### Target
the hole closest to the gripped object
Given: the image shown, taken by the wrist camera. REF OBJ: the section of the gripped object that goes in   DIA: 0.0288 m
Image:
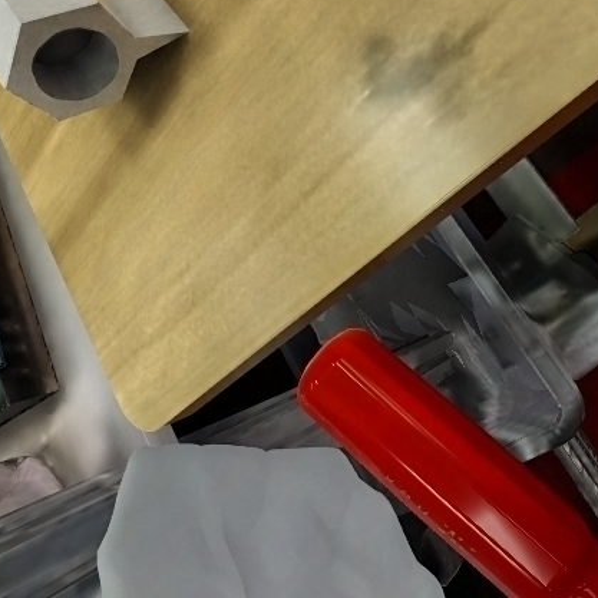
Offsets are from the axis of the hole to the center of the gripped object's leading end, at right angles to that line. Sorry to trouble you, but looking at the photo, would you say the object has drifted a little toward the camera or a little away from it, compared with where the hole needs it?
away
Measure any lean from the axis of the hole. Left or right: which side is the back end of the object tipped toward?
Right
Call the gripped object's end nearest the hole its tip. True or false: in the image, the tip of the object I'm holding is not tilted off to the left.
False
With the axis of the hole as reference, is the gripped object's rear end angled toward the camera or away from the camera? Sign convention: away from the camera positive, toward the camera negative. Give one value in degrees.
+2
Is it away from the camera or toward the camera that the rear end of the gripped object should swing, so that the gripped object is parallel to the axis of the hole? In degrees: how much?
toward, 2°
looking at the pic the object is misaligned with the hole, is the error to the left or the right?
to the right
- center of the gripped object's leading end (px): (317, 354)
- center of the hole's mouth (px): (77, 66)
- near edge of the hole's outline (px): (53, 34)
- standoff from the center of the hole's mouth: 132.1 mm
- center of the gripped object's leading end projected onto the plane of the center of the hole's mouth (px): (110, 73)
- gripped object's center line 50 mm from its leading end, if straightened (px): (430, 507)
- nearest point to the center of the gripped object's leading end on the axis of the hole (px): (290, 366)
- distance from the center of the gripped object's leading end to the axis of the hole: 12.8 mm
